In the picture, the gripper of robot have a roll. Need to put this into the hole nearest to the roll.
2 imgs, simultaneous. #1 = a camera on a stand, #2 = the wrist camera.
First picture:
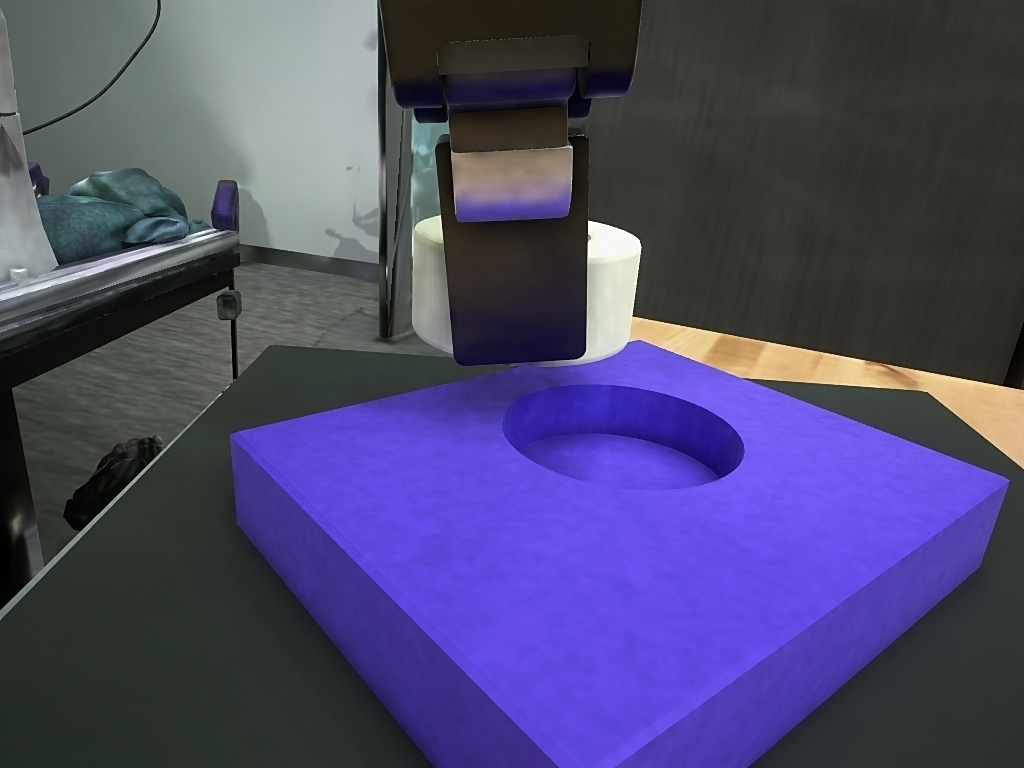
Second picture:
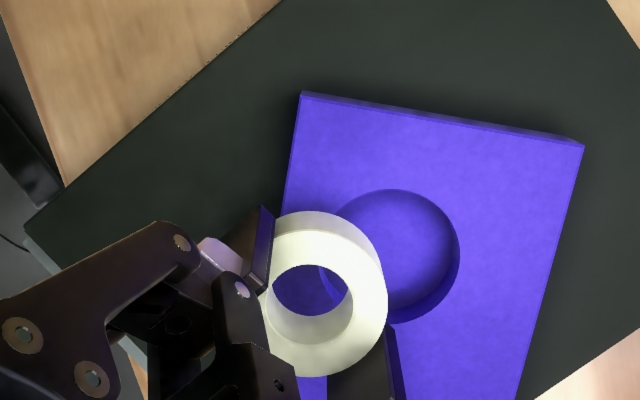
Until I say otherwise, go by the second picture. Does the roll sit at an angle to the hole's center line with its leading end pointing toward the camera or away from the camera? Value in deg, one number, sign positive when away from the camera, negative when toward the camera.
0
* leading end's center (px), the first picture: (520, 329)
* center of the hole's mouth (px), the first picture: (621, 429)
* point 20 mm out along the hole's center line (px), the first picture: (634, 330)
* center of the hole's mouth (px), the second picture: (388, 258)
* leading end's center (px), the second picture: (310, 279)
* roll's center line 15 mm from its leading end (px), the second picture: (309, 299)
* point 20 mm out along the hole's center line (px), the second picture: (394, 281)
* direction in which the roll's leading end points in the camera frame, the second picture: [0.01, -0.25, 0.97]
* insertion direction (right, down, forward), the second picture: [0.01, -0.25, 0.97]
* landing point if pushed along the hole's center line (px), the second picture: (311, 263)
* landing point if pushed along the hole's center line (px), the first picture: (516, 393)
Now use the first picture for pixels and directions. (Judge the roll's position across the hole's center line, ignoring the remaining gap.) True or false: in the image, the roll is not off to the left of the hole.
False
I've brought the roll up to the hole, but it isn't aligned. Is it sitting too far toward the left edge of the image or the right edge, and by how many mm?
The left edge, 21.6 mm
